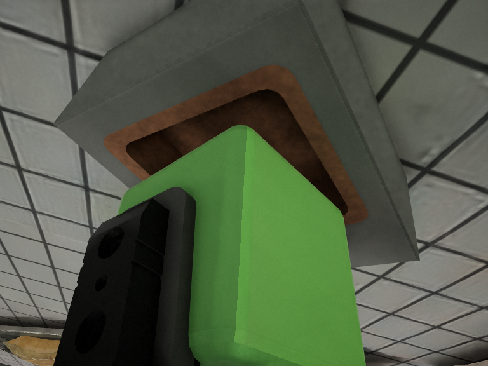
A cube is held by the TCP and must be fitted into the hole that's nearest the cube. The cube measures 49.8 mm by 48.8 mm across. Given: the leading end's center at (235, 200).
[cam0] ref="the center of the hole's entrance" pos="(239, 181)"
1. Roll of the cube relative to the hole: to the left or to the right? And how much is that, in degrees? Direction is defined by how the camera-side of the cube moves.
left, 9°
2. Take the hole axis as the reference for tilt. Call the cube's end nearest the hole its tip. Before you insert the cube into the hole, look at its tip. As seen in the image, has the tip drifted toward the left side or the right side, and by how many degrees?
The left side, 7 degrees
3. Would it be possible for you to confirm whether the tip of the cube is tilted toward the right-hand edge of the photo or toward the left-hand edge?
It is tilted toward the left-hand edge.
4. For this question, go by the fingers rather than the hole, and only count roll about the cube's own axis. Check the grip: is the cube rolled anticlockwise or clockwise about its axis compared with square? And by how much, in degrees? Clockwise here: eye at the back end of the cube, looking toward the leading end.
anticlockwise, 8°
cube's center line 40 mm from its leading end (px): (225, 337)
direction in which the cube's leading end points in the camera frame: [0.04, -0.78, 0.62]
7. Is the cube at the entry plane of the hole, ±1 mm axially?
no
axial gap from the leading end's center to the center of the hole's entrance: 7.7 mm
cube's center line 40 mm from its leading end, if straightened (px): (204, 334)
